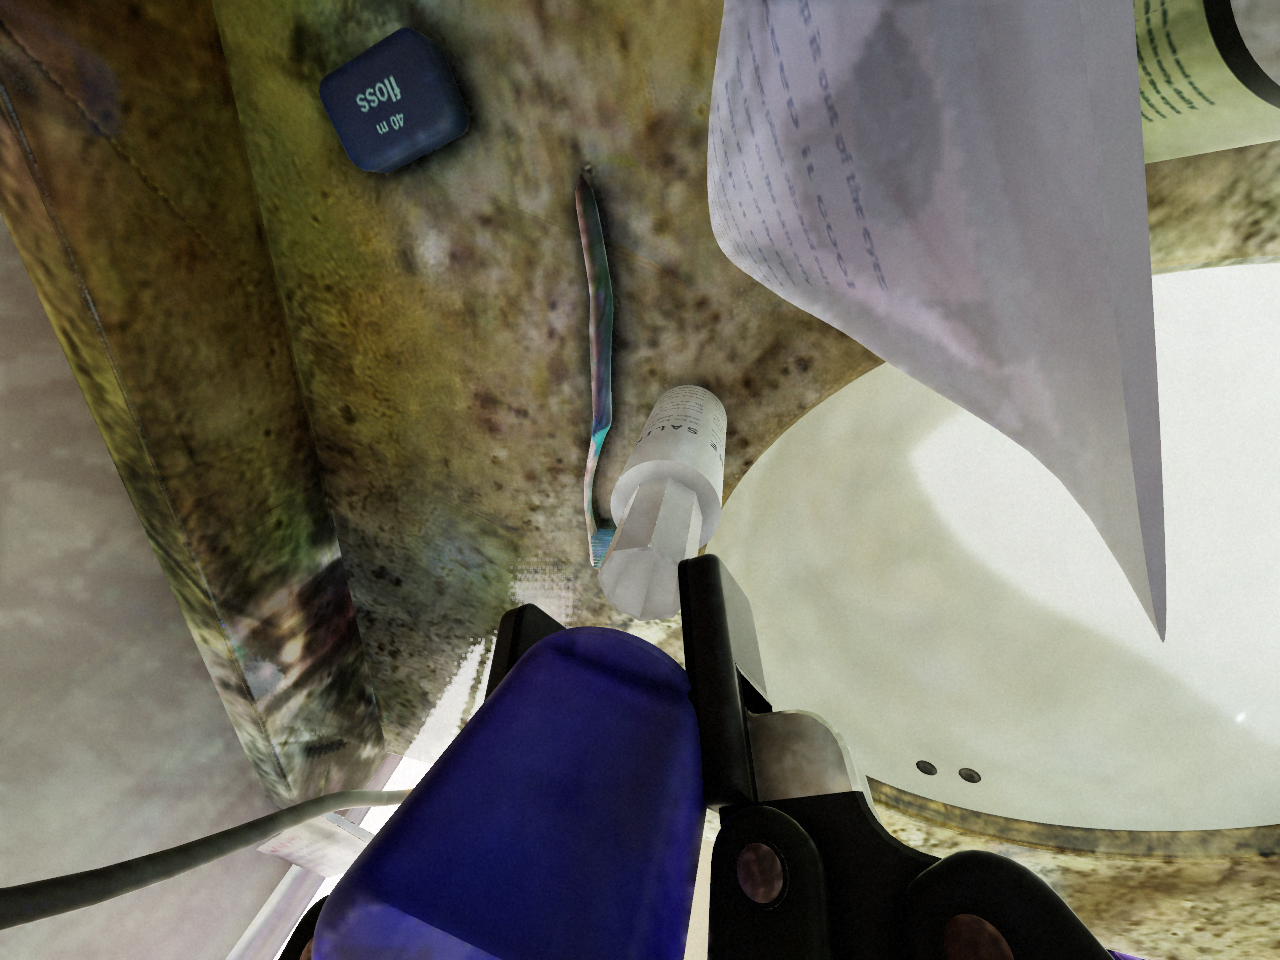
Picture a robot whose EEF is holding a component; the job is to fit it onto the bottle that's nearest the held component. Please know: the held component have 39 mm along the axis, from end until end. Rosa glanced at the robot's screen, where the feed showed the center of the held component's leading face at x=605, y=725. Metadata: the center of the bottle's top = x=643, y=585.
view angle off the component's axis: 43.2°
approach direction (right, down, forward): [0.18, -0.45, 0.87]
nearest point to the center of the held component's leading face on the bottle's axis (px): x=599, y=748
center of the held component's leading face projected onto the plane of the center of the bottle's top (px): x=649, y=565
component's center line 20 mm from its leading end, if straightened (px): x=565, y=870
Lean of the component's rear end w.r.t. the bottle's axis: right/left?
left
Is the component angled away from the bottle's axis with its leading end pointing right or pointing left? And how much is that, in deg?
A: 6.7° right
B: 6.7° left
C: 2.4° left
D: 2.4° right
A
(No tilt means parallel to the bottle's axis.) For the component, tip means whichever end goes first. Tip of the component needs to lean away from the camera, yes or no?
No
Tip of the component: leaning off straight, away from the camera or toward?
Away
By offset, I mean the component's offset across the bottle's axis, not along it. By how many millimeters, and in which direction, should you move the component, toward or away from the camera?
6.6 mm away from the camera
